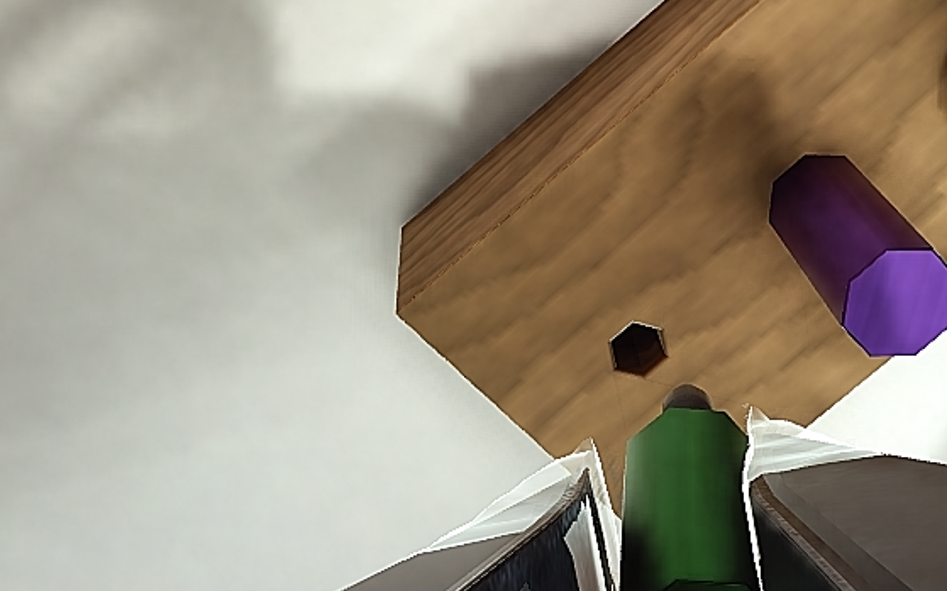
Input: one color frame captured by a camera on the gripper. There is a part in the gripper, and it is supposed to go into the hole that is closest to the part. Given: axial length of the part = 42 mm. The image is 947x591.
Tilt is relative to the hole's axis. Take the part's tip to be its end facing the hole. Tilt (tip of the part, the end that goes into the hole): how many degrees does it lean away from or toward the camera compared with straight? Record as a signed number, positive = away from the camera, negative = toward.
8°

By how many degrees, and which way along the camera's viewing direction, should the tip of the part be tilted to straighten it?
8° toward the camera

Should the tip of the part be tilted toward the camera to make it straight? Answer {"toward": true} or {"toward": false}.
{"toward": true}

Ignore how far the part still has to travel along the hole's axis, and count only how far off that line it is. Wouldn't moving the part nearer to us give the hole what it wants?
No

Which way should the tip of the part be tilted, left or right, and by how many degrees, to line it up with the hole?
Left, 6 degrees

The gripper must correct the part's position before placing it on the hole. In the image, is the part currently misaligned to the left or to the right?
To the right

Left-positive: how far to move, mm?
3.3 mm

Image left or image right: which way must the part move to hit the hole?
Image left
